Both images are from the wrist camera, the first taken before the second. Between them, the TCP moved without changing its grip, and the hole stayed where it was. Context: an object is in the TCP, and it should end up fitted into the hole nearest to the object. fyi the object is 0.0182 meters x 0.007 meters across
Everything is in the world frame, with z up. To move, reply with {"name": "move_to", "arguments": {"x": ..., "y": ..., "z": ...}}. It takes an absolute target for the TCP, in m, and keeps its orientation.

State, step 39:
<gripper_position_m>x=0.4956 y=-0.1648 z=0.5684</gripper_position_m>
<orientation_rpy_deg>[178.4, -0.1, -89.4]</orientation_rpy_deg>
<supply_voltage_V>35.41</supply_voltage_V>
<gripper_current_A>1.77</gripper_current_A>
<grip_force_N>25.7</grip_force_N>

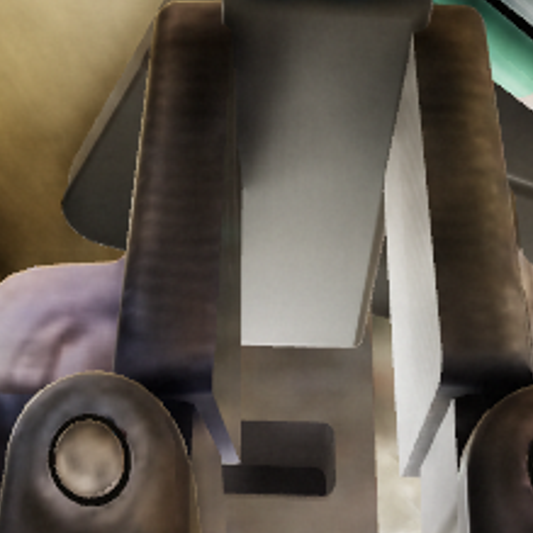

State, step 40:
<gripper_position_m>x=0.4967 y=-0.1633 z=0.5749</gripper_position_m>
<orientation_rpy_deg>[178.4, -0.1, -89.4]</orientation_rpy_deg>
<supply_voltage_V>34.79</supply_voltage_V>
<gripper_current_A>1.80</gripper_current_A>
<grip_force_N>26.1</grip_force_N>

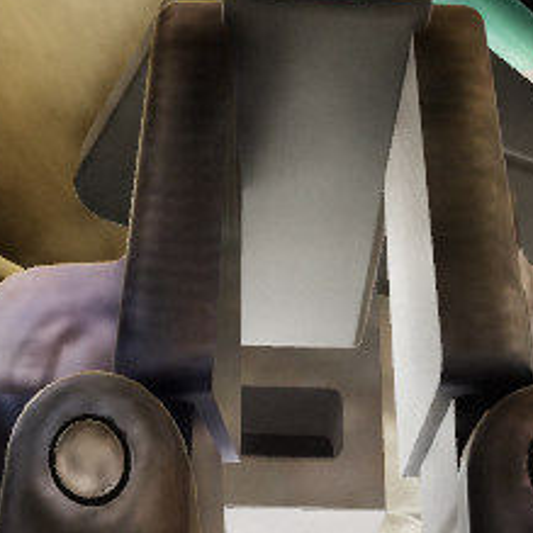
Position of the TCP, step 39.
x=0.4956 y=-0.1648 z=0.5684
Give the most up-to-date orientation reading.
[178.4, -0.1, -89.4]
